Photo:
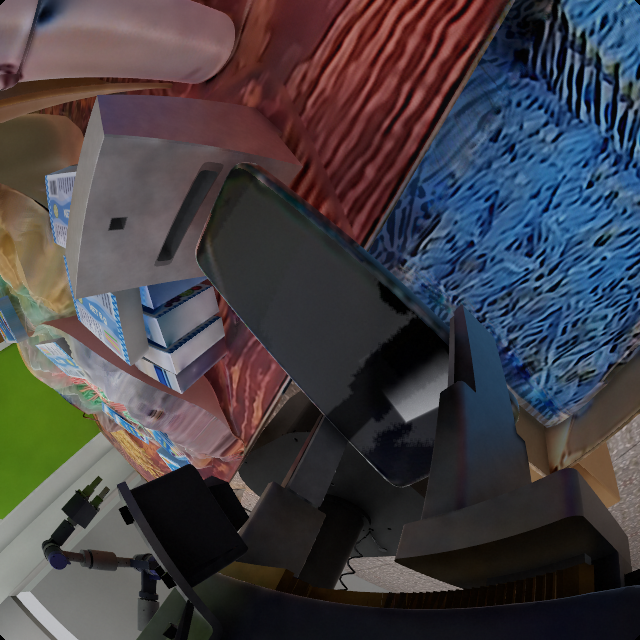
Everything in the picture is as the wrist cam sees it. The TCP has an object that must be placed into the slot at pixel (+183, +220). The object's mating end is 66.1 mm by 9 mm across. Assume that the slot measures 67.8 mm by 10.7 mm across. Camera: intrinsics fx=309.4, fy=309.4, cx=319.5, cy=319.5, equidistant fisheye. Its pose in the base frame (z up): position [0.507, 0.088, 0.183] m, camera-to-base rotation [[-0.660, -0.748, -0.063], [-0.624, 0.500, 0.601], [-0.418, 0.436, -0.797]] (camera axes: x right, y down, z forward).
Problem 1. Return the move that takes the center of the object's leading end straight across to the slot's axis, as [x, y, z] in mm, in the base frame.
[2.0, 17.5, 7.1]

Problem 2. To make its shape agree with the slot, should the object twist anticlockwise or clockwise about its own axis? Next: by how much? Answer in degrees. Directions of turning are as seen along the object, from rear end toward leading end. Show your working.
Across its leading end, its midline runs from (198, 250) to (237, 163)
Matched to the slot, that would run from (197, 250) to (238, 163)
So it's rolled about 1° anticlockwise
Answer: clockwise, 1 degree

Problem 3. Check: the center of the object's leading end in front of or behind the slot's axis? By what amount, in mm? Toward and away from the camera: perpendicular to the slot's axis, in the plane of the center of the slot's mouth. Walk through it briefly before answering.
Leading end at (215, 210), slot at (183, 220)
Gap along the axis ≈ 10.2 mm
Pushed straight in, it lands at (208, 196)
Its miss has a component of 9.5 px toward the viewer
Scale that way ≈ 1.16 px/mm
Offset = 9.5 / 1.16 = 8.2 mm
Answer: in front, 8.2 mm

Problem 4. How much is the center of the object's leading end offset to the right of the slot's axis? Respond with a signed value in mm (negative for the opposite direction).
17.1

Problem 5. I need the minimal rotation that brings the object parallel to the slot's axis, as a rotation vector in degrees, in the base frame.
[-2, 11, -7]

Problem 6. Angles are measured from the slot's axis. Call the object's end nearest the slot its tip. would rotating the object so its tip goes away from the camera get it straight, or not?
yes

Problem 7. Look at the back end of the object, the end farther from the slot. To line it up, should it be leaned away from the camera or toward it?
Toward it

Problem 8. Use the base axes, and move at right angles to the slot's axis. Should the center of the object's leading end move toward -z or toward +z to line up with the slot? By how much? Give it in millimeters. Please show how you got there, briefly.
Move to the right ≈ -17.1 mm, along [-0.21, -0.66, -0.72]
Move away from the viewer ≈ 8.2 mm, along [-0.18, 0.75, -0.64]
z: -17.1 × -0.72 + 8.2 × -0.64 = 7.1 mm
Answer: +z, 7.1 mm

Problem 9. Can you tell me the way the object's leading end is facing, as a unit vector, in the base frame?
[0.99, 0.13, -0.09]

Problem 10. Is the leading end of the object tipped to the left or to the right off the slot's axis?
left
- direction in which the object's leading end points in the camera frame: [-0.70, -0.71, 0.08]
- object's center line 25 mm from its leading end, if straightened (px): (236, 247)
